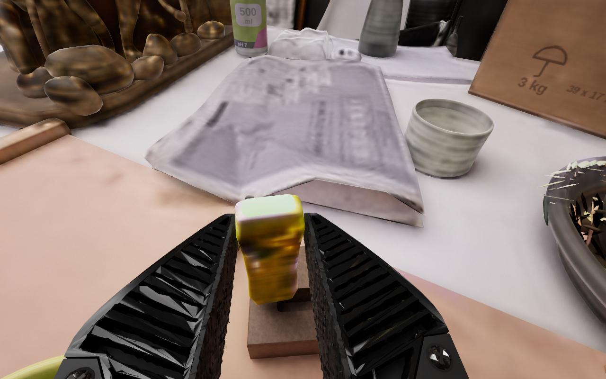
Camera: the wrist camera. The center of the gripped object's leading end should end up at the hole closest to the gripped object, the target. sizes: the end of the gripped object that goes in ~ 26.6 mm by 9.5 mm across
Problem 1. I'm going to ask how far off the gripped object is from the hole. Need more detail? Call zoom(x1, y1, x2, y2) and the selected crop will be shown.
zoom(140, 110, 370, 340)
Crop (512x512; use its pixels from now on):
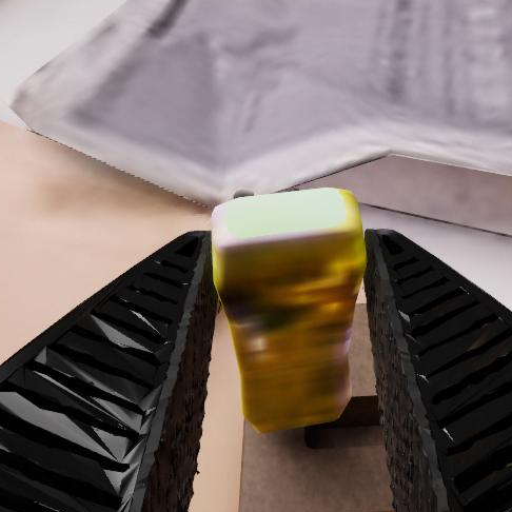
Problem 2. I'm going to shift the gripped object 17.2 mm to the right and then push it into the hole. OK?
No. Swing the gripped object's top 10 degrees further from the camera, pivoting on its lower end. Twist it 7 degrees clockwise, as seen from its top. Then make that move, and guide it straight in.
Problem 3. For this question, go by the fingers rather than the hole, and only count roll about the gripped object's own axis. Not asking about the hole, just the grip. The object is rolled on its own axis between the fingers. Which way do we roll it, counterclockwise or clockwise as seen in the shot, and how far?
Clockwise, 7°
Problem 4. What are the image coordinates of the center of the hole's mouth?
(360,420)
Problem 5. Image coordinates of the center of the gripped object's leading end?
(297,411)
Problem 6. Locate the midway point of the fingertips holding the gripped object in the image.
(292,241)
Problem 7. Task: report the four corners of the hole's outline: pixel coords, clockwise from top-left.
(303,399), (412,393), (420,442), (304,450)
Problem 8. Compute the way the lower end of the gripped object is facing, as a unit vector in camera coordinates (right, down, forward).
[-0.07, 0.59, 0.80]
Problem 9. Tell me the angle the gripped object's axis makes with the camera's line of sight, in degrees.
15 degrees
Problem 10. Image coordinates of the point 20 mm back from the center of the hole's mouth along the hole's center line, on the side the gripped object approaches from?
(364,384)
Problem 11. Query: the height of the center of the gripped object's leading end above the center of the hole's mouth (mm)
7.8 mm
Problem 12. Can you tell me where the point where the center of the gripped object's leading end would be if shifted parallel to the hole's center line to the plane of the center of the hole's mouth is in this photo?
(297,424)
